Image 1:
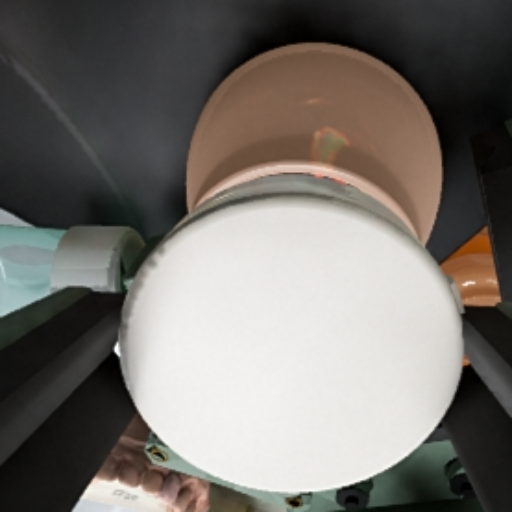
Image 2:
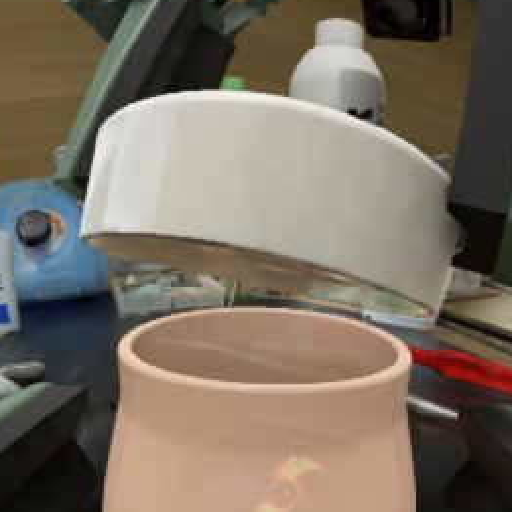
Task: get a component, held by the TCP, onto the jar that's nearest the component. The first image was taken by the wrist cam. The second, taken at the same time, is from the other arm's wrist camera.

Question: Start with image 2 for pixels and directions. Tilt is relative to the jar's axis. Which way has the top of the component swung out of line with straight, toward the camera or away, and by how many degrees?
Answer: Away from the camera, 12°

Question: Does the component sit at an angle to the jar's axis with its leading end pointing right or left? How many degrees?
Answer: 10 degrees left

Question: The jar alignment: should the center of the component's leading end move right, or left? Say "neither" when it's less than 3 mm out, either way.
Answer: neither

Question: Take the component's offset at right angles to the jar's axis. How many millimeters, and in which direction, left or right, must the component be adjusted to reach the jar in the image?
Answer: 2 mm, right

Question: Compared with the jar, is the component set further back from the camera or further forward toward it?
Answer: Further forward

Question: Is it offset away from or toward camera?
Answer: Toward
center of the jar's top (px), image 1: (299, 275)
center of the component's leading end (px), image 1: (292, 321)
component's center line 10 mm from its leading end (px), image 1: (291, 346)
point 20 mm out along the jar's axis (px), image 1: (289, 344)
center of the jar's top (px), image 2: (265, 336)
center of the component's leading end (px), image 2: (257, 276)
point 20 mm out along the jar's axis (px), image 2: (269, 217)
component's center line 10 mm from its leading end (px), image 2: (271, 216)
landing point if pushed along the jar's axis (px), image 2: (255, 339)
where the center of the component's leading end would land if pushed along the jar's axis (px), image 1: (298, 286)
